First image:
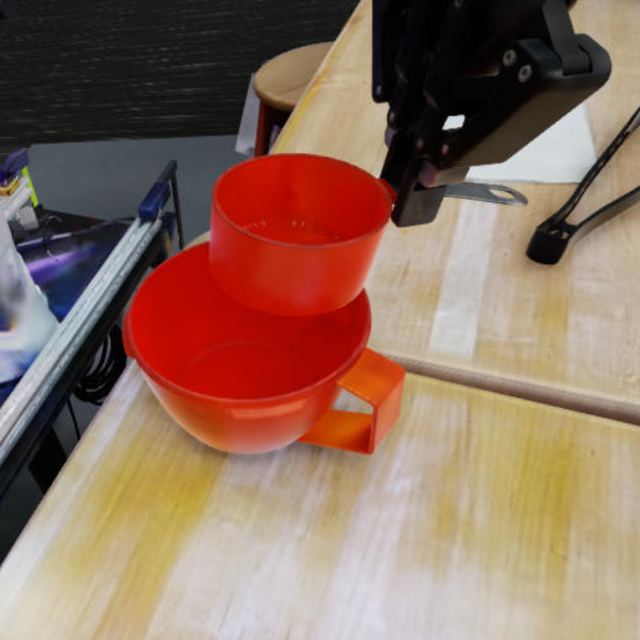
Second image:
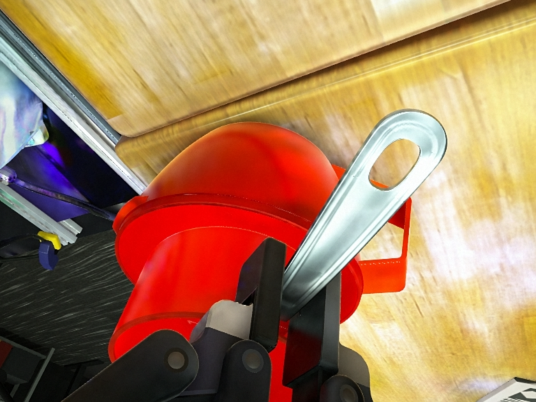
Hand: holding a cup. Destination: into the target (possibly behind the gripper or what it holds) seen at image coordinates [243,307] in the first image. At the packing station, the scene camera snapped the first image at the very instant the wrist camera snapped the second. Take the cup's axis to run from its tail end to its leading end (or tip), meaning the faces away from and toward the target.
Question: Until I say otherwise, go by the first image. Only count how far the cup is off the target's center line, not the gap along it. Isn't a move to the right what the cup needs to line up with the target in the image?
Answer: No
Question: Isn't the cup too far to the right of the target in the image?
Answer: Yes
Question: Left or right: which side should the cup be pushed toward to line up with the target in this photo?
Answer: left
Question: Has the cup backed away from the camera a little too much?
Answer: Yes
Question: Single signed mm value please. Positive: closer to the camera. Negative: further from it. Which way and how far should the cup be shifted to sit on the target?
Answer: 15.5
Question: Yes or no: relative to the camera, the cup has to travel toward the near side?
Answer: Yes
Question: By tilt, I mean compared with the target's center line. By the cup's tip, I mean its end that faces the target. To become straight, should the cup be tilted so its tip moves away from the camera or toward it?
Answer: It should be tilted so its tip moves away from the camera.
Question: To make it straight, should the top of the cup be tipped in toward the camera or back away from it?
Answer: It should be tipped 3 degrees in toward the camera.
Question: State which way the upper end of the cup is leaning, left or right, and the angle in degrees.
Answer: Right, 7 degrees
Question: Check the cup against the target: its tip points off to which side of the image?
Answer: Left
